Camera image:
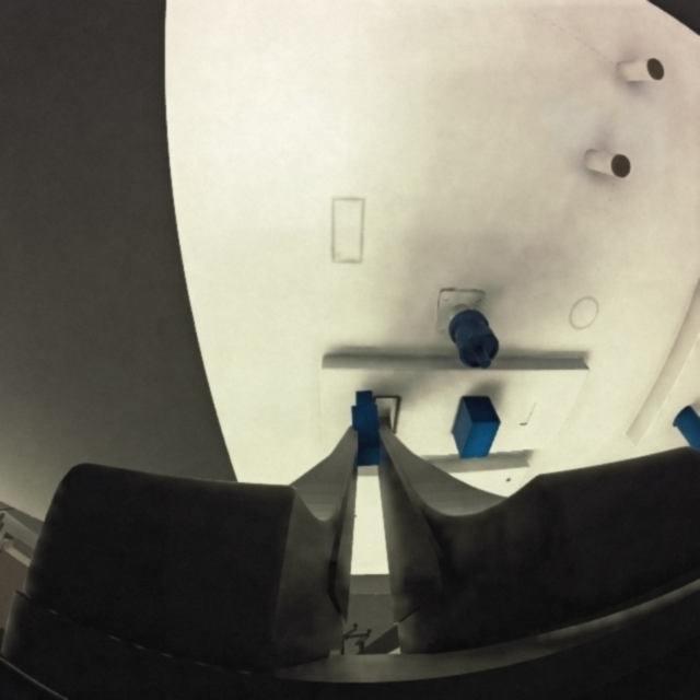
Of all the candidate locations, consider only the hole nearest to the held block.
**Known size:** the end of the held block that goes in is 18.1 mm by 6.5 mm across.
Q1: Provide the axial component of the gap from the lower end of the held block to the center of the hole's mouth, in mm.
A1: 0.3 mm
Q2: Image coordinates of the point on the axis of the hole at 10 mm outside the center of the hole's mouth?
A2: [386, 434]
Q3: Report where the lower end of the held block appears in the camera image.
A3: [366, 407]
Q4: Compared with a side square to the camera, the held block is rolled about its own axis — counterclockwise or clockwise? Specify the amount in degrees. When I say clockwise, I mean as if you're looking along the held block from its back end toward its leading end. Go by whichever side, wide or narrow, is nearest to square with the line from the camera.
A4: counterclockwise, 3°
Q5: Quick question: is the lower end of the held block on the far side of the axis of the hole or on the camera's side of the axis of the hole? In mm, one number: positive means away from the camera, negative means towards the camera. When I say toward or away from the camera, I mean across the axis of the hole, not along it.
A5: -6.5
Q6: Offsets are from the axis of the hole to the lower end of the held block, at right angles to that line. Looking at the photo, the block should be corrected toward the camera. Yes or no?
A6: No
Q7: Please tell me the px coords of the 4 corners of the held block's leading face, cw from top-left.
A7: [355, 391], [372, 389], [375, 422], [360, 424]
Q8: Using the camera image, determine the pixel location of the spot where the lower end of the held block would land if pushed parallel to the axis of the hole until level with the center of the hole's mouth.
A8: [366, 407]
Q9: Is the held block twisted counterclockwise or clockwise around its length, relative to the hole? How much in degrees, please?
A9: counterclockwise, 8°
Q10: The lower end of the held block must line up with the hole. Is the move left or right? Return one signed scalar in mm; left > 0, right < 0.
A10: -7.2
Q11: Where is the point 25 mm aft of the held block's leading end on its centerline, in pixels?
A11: [368, 455]
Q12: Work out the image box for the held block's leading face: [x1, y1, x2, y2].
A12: [355, 389, 375, 424]
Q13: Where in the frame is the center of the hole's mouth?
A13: [384, 416]
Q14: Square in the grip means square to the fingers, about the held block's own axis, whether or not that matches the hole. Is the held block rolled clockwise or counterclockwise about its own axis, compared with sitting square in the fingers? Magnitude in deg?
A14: counterclockwise, 6°
